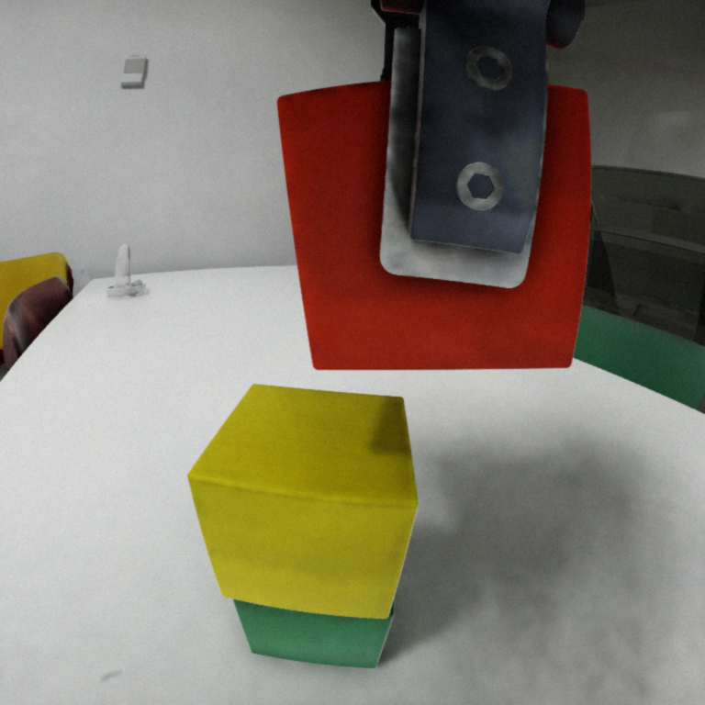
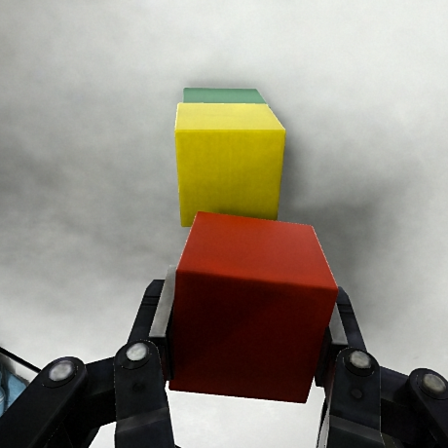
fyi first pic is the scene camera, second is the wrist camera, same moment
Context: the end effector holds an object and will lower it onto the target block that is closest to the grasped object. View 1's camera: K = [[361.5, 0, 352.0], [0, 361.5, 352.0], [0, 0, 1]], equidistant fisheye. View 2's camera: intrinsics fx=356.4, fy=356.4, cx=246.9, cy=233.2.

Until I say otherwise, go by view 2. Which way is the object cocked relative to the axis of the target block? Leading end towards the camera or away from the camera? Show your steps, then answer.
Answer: Leading end at (247, 267)
30 mm back along its center line: (247, 308)
If it were straight, that would be at (258, 317)
The difference has a component of 9.7 px towards the camera
At about 1.87 px/mm, that's 9.7 / 1.87 = 5.2 mm
Its rear end leans asin(5.2 / 30) = 10° that way, so its leading end points away from the camera
Answer: away
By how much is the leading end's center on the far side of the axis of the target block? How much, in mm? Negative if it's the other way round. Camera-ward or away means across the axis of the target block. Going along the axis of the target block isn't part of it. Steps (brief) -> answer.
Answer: View 2: leading end at (247, 267), target block at (230, 182)
View 1: leading end at (438, 319), target block at (314, 429)
Let g be the gap along the axis, d the offset away from view 2's camera, and s the offset to the right in view 2
s ≈ -0.9 mm
In view 2 it looks 38.8 mm out along the axis: 0.43 g + 0.9 d + 0.01 s = 38.8
In view 1 it looks 26.0 mm out along the axis: 0.85 g + 0.04 d + 0.53 s = 26.0
Solving: g = 29.8 mm, d = 28.9 mm
Answer: 28.9
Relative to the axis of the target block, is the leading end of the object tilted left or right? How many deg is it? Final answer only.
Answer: 6° right
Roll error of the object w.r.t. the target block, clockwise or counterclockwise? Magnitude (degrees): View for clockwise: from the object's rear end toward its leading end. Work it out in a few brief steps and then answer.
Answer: Across its leading end, its midline runs from (192, 261) to (301, 274)
Matched to the target block, that would run from (192, 266) to (302, 269)
So it's rolled about 6° clockwise
Answer: 6° clockwise
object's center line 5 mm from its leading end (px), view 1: (438, 300)
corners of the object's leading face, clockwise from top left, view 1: (353, 291), (512, 288), (572, 370), (312, 372)
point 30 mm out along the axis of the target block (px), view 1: (317, 315)
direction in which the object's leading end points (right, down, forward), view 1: [0.09, 0.89, 0.45]
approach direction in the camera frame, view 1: [-0.06, 0.94, 0.33]
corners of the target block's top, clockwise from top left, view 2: (173, 129), (287, 130), (277, 225), (180, 228)
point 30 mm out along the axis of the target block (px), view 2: (237, 213)
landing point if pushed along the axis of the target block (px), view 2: (239, 231)
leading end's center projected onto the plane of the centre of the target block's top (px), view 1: (421, 428)
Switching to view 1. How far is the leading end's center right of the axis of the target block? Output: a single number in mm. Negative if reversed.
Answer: 27.9
